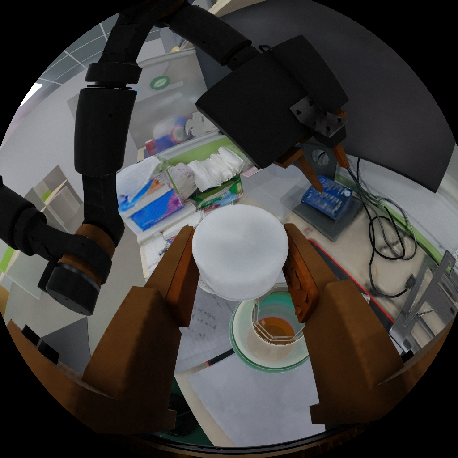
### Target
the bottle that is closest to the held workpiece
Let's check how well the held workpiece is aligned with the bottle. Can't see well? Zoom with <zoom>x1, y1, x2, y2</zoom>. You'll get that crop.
<zoom>160, 170, 380, 390</zoom>
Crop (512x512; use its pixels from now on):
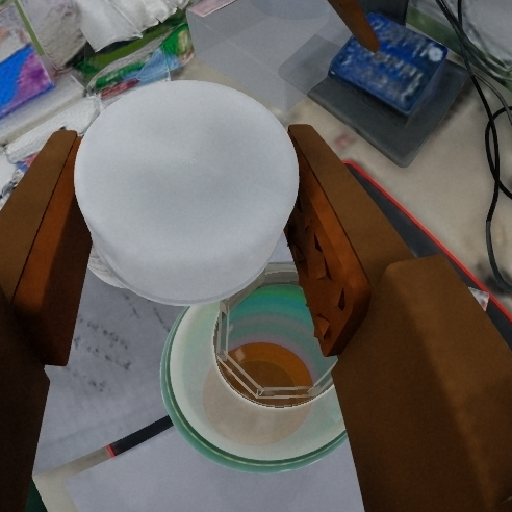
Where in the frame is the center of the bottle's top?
x=289, y=325
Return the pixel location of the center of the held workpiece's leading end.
x=185, y=213
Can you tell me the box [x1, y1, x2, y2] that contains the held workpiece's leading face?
[91, 137, 280, 307]
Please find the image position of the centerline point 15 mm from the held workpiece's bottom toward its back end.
x=186, y=161
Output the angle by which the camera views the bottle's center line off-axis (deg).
15°
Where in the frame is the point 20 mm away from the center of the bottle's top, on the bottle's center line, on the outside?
x=305, y=284
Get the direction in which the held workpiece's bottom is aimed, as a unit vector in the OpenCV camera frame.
[0.05, 0.61, 0.79]
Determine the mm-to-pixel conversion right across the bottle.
6.1
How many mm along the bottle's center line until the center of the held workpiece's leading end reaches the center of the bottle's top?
Hard to tell when looking along the axis: roughly 2 to 13 mm. A side view would help.
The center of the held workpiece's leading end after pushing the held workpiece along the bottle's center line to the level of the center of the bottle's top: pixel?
x=194, y=244
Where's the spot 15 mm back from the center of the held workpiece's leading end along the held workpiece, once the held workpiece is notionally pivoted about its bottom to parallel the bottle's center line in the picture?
x=169, y=154
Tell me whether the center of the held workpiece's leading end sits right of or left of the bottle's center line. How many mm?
Left, 15.6 mm
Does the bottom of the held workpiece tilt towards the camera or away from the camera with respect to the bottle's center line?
Away
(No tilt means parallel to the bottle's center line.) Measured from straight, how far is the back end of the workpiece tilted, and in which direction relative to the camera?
4°, toward the camera
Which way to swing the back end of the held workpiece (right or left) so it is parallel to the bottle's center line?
Left
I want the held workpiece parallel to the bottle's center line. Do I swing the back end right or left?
Left
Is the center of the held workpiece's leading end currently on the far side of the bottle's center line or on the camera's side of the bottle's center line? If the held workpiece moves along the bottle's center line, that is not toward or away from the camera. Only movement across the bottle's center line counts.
Far side
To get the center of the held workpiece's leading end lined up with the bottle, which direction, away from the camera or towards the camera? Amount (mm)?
Towards, 16.6 mm
